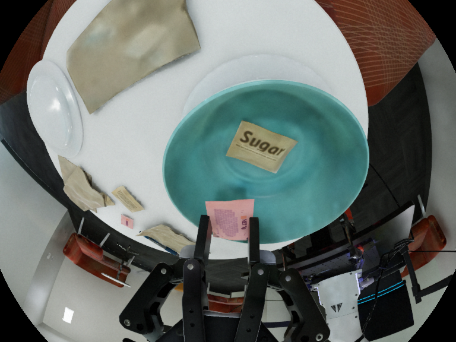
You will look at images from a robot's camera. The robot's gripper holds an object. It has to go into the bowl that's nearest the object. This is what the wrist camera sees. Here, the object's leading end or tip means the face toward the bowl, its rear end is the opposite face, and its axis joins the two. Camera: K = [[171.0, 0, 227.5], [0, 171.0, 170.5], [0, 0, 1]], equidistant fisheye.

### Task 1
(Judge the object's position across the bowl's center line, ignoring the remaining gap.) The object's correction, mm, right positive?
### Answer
30.0 mm
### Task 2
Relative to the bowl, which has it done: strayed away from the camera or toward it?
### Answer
away
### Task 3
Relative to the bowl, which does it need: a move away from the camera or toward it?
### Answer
toward
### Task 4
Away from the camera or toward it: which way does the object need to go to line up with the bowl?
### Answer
toward
